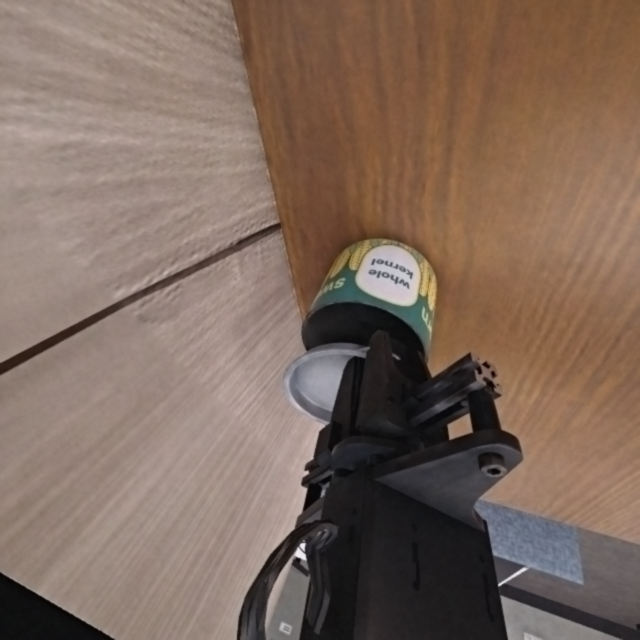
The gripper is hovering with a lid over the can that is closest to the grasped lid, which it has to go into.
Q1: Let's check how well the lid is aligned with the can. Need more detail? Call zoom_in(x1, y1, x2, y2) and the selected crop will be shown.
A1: zoom_in(280, 230, 530, 480)
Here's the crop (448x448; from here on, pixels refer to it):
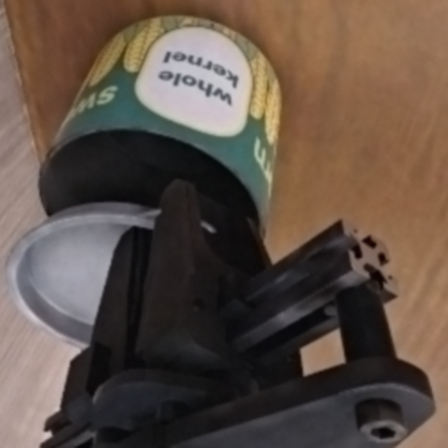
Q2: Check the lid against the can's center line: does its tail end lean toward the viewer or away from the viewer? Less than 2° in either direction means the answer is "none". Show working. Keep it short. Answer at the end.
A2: If it were straight, the lid would be seen about 57° from end-on
It's seen about 53° from end-on
Its tail end leans 57 - 53 = 4° toward the viewer, so its leading end points away from the viewer
So: Toward
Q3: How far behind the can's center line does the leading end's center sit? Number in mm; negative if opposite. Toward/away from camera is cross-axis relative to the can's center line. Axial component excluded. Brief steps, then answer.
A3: Leading end at (121, 271), can at (145, 213)
Gap along the axis ≈ 9.1 mm
Pushed straight in, it lands at (129, 247)
Its miss has a component of 37.5 px away from the viewer
Scale that way ≈ 2.07 px/mm
Offset = 37.5 / 2.07 = 18.1 mm
So: 18.1
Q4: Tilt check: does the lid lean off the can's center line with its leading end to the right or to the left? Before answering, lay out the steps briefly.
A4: Leading end at (121, 271)
10 mm back along its center line: (118, 300)
If it were straight, that would be at (112, 300)
The difference has a component of 5.5 px to the right
At about 3.56 px/mm, that's 5.5 / 3.56 = 1.5 mm
Its tail end leans asin(1.5 / 10) = 9° that way, so its leading end points to the left
So: Left
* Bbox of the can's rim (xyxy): [44, 128, 260, 280]
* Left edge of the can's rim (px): (42, 180)
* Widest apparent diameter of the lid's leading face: 203 px
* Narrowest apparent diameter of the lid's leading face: 125 px
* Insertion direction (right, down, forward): [0.32, -0.68, 0.66]
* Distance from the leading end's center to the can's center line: 18.2 mm
